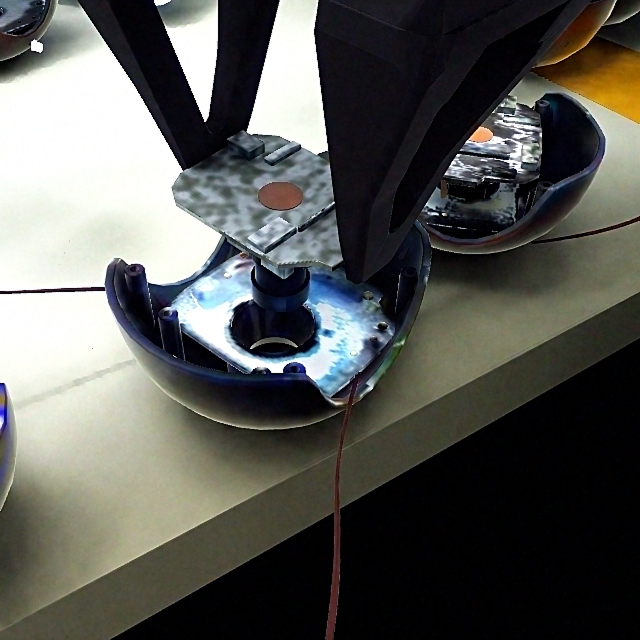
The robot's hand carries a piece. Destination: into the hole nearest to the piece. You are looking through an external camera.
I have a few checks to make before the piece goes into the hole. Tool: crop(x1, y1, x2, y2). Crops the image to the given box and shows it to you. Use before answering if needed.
crop(150, 130, 410, 390)
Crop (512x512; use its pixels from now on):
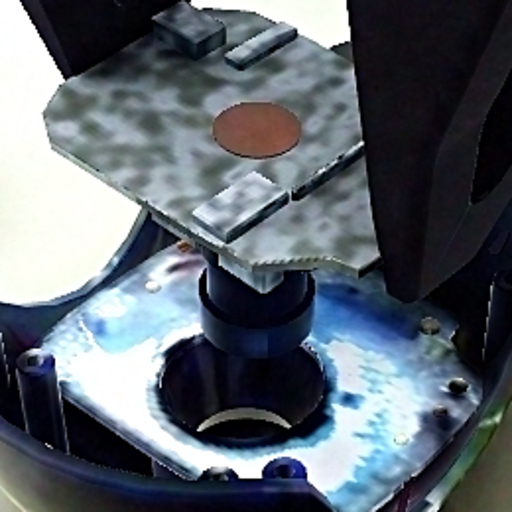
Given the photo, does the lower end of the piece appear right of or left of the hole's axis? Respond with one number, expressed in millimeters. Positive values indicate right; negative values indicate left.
+2.2
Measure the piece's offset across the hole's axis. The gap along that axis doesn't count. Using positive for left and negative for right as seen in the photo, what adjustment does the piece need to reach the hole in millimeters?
+2.2 mm
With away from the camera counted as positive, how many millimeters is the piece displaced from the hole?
1.5 mm
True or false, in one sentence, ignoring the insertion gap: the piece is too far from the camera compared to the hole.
True, it is too far from the camera.
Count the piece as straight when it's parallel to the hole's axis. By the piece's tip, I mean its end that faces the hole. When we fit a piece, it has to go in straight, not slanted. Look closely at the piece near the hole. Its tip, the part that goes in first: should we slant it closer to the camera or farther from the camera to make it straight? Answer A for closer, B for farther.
A
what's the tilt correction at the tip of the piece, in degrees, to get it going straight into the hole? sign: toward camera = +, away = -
+4°
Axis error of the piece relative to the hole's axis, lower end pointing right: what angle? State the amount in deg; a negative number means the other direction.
-1
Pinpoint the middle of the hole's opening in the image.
(242, 378)
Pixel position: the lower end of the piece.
(256, 319)
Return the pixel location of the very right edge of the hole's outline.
(325, 376)
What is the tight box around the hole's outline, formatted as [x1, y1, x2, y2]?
[160, 323, 324, 437]
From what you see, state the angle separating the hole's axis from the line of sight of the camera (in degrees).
46°
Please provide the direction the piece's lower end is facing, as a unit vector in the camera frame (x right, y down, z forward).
[-0.04, 0.68, 0.74]
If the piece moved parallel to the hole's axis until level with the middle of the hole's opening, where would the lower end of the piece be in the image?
(257, 371)
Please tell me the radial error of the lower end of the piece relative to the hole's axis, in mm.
2.6 mm
